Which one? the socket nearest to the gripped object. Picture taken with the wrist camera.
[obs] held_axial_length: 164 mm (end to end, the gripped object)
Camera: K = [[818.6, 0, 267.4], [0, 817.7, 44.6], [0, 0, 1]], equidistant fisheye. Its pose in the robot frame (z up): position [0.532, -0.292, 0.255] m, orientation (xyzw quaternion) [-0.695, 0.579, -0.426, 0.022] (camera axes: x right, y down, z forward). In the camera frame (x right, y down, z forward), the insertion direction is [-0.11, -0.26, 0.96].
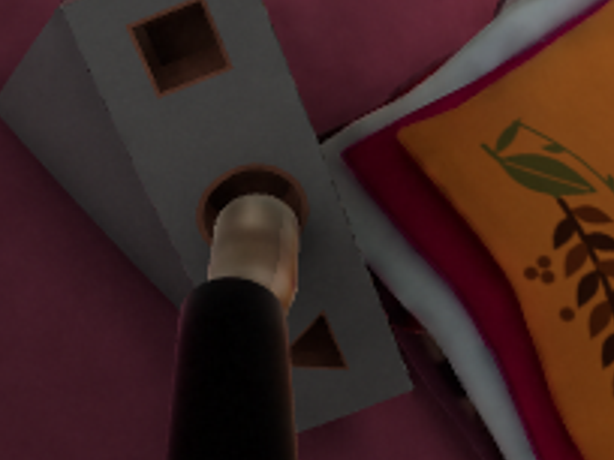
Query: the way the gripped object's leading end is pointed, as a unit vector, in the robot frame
[0.80, -0.34, -0.49]
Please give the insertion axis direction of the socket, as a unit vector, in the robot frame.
[0.80, -0.27, -0.53]
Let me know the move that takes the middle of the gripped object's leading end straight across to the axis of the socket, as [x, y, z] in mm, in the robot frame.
[0.1, 0.3, 0.1]
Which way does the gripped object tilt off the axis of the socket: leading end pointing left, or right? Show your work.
Leading end at (256, 228)
50 mm back along its center line: (257, 330)
If it were straight, that would be at (277, 330)
The difference has a component of 19.8 px left
At about 4.43 px/mm, that's 19.8 / 4.43 = 4.5 mm
Its back end leans asin(4.5 / 50) = 5° that way, so its leading end points right
So: right
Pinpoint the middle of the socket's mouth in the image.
(252, 214)
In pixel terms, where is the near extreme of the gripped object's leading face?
(248, 192)
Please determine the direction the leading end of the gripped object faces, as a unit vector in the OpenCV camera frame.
[-0.02, -0.26, 0.96]
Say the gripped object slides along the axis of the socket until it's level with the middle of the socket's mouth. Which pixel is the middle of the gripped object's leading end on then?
(253, 214)
